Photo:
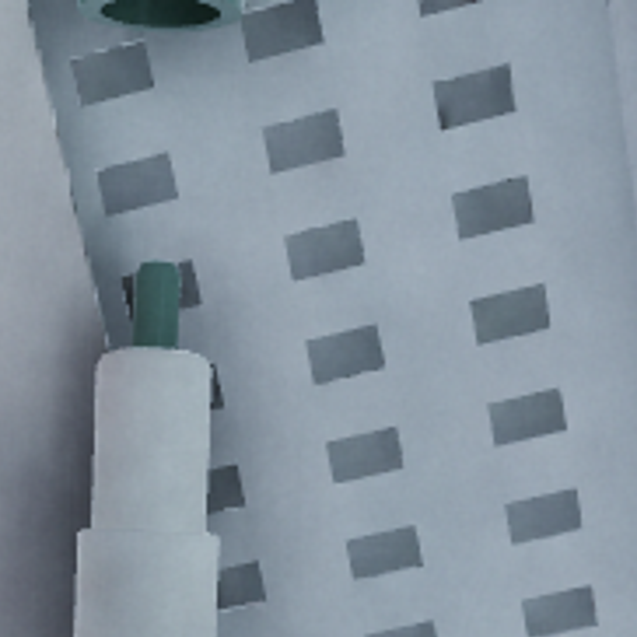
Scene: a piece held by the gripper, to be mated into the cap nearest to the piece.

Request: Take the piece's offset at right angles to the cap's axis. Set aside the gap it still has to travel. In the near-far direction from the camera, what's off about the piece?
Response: It's too near the camera.
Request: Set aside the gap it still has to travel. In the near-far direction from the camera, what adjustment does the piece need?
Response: Move it farther from the camera.
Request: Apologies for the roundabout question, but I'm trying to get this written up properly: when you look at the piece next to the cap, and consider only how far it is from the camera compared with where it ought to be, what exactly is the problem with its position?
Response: It's too close to the camera
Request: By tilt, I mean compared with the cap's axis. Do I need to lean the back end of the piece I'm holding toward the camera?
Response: No.
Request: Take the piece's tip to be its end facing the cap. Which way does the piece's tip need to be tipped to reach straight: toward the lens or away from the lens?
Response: Toward the lens, by 8°.
